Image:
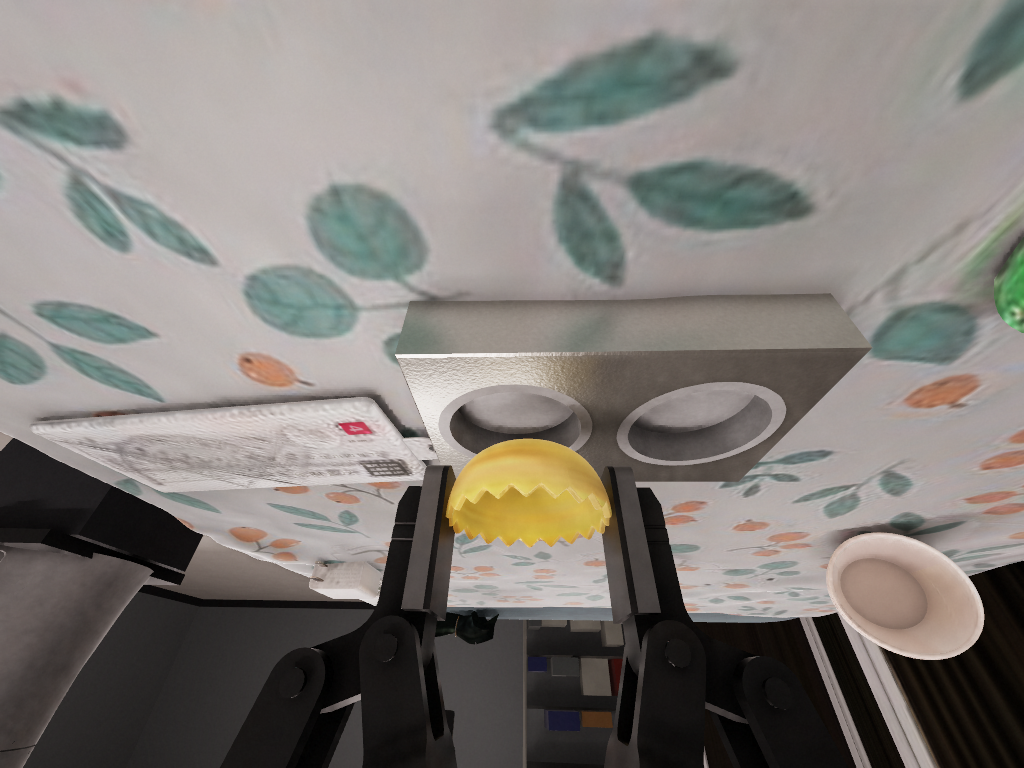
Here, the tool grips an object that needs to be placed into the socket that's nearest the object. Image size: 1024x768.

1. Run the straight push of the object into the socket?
Not yet. Shift the object 4.3 mm left and 8.9 mm away from the camera. Then slide it straight in.

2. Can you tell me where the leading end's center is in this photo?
(527, 457)

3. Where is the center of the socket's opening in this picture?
(515, 431)

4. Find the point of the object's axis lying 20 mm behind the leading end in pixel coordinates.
(528, 520)

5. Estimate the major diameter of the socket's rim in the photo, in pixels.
131 px

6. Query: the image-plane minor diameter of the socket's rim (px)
69 px

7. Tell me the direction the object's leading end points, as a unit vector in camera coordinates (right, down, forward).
[0.02, -0.79, 0.61]

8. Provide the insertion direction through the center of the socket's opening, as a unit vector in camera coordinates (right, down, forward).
[0.02, -0.79, 0.62]

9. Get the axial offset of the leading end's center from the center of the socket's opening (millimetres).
14.9 mm

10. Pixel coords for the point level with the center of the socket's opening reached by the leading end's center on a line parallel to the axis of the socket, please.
(527, 417)

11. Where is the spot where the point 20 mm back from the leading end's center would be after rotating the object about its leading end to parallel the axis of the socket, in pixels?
(528, 520)
